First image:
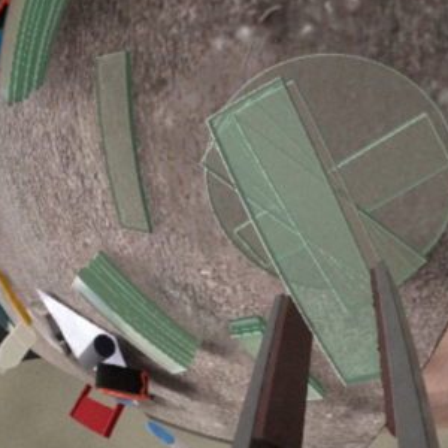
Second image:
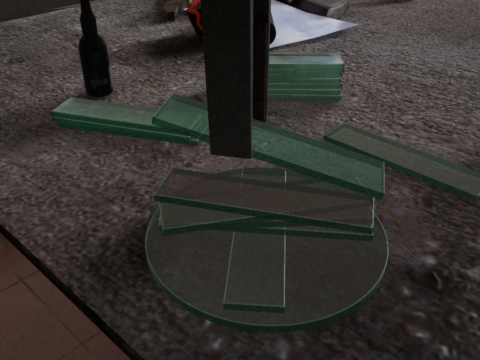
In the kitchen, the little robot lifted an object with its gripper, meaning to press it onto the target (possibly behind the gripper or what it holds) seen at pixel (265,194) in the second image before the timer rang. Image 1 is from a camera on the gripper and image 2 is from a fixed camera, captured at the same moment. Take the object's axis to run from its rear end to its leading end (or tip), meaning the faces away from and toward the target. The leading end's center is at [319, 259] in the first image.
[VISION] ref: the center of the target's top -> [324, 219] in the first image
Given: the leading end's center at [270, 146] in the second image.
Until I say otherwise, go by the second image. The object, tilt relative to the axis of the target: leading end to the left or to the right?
left
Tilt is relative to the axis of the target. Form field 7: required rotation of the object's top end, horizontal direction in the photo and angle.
Left, 13°
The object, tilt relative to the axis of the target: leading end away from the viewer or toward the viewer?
away
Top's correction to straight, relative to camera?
3° away from the camera.
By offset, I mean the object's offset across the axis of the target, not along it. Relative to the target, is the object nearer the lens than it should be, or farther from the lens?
Nearer
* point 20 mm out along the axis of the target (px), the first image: [321, 245]
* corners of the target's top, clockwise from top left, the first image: [229, 114], [292, 79], [396, 296], [346, 311]
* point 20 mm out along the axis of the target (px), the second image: [266, 164]
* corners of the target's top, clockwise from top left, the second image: [173, 167], [374, 194], [374, 227], [154, 195]
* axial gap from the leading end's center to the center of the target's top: 32.2 mm
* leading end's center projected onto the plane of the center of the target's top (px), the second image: [268, 196]
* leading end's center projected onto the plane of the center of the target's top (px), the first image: [325, 214]
